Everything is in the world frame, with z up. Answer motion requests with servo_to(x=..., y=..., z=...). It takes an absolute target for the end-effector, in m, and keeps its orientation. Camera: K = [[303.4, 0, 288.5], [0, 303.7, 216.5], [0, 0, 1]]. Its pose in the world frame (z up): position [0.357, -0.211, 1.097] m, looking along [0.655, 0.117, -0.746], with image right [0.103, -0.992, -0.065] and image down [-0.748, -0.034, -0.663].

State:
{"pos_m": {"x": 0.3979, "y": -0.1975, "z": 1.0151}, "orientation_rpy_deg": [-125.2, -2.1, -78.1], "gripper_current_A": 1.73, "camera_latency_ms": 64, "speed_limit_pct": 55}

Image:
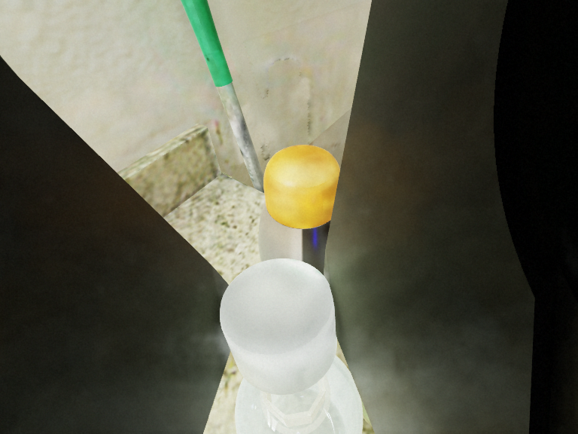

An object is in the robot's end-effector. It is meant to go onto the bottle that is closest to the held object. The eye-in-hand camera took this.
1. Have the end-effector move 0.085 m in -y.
servo_to(x=0.3979, y=-0.2825, z=1.0151)

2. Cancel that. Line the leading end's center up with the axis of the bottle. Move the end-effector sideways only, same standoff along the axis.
servo_to(x=0.3950, y=-0.1980, z=1.0151)

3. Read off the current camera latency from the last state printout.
64 ms
